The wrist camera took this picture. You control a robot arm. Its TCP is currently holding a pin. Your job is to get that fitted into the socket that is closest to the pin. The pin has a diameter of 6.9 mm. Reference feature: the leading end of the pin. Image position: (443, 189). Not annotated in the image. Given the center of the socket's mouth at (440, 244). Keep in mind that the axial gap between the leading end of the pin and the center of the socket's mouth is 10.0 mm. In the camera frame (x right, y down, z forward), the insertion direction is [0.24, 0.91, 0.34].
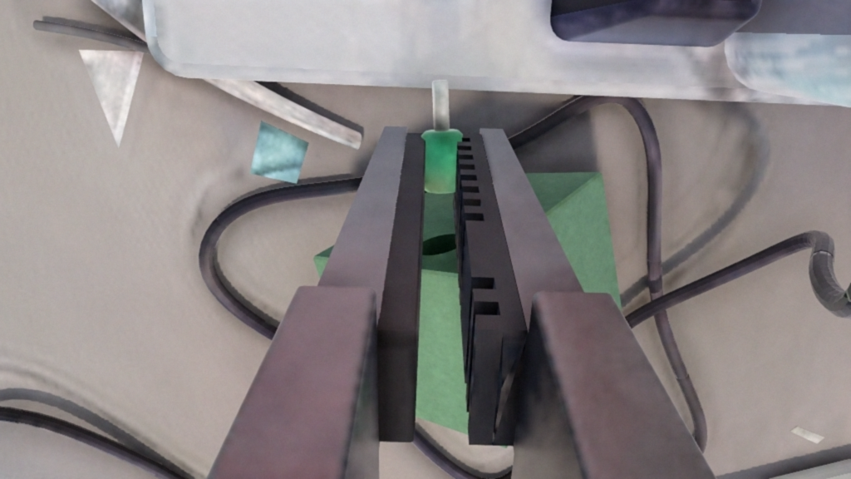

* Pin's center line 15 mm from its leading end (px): (440, 91)
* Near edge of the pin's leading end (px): (445, 194)
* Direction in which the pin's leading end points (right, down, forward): [0.04, 0.96, 0.29]
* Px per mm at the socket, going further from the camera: 2.1
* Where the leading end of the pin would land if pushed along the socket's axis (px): (457, 247)
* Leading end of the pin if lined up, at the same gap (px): (426, 188)
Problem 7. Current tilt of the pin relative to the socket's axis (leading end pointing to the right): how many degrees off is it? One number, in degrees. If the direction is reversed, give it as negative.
-11
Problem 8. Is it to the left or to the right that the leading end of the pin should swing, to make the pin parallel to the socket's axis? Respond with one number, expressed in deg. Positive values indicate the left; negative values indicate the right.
-11
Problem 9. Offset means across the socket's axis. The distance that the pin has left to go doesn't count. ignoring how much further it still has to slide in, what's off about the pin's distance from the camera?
it's too close
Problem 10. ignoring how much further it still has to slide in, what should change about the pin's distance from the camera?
make it farther
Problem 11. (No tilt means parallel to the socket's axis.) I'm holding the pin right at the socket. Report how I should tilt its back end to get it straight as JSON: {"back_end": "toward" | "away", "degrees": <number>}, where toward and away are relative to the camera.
{"back_end": "toward", "degrees": 3}
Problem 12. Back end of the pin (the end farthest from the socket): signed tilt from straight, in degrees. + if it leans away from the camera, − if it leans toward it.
3°
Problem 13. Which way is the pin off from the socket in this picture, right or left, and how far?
Right, 2.6 mm
